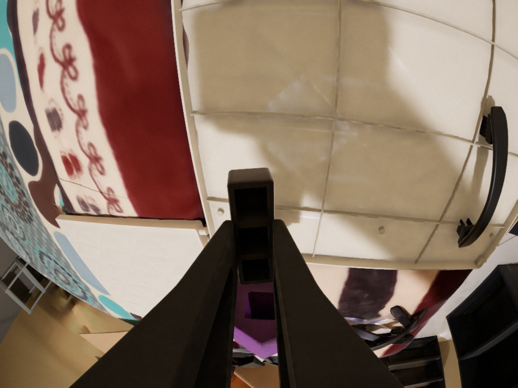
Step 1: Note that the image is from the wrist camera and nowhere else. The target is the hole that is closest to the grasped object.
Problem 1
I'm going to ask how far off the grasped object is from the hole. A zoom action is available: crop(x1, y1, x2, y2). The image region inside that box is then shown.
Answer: crop(130, 158, 360, 388)
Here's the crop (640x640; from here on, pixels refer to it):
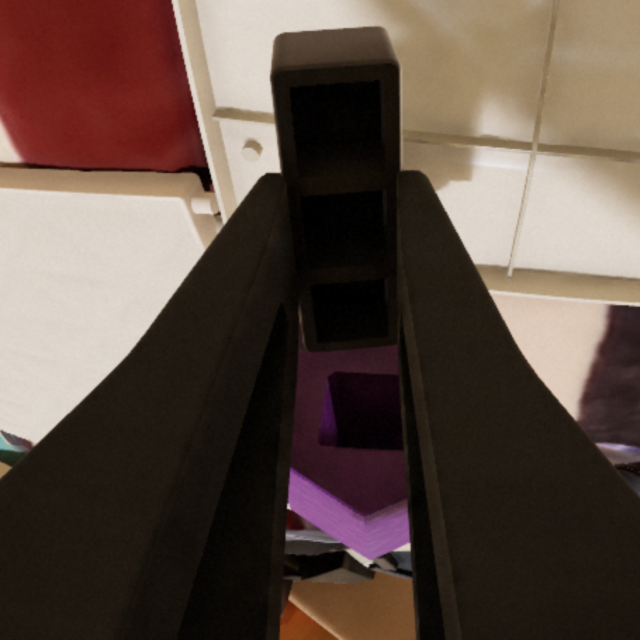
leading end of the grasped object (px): (350, 322)
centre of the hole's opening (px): (373, 410)
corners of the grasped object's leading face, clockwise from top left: (302, 299), (392, 291), (402, 346), (304, 354)
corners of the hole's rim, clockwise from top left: (328, 371), (425, 375), (422, 451), (317, 445)
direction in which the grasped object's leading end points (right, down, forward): [0.04, 0.90, 0.44]
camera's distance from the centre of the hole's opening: 11.7 cm
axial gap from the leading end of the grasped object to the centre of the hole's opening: 0.0257 m
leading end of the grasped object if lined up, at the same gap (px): (367, 331)
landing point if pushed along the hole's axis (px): (359, 402)
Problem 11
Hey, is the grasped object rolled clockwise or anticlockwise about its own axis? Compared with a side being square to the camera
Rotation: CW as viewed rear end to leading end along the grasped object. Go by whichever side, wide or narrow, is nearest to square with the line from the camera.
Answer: anticlockwise
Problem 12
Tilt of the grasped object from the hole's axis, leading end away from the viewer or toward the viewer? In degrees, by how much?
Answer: toward, 8°
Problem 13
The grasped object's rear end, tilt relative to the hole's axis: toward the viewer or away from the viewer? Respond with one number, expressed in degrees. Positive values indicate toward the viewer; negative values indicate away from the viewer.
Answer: -8
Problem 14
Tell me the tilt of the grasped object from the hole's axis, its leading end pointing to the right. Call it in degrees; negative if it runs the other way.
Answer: -1
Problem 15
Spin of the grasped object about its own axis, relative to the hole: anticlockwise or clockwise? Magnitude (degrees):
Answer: anticlockwise, 11°
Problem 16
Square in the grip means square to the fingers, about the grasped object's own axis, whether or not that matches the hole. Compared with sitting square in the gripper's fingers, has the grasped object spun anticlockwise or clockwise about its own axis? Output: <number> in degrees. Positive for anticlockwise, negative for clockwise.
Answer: 7
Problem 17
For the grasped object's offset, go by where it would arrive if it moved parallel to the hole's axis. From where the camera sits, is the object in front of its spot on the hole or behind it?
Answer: behind
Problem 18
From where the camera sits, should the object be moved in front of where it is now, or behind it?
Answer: in front
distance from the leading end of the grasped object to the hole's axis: 0.0031 m
